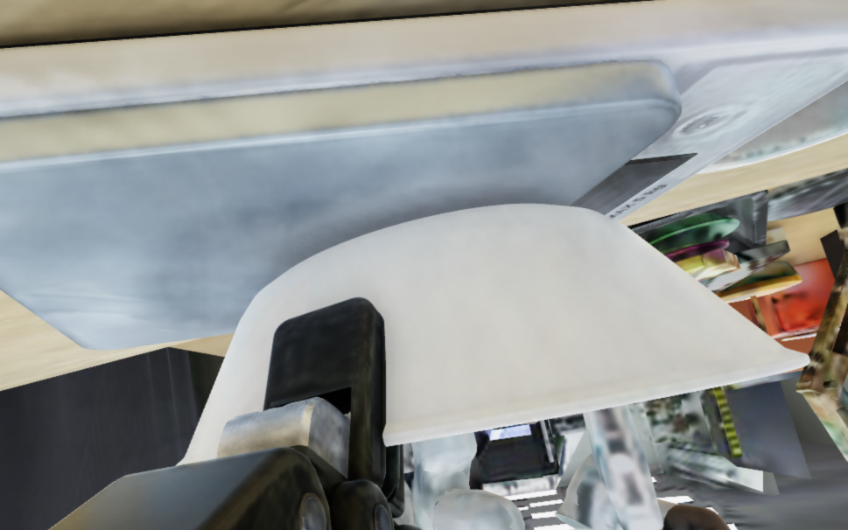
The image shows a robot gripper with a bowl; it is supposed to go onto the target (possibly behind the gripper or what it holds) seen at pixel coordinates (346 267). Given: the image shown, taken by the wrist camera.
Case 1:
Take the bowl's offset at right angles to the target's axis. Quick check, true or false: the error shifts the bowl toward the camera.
False

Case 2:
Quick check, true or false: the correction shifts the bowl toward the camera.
True

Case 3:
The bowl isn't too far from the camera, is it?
Yes, it is.

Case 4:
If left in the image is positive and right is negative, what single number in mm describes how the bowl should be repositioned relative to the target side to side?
+19.8 mm

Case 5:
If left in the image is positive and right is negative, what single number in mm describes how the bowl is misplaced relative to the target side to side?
-19.8 mm
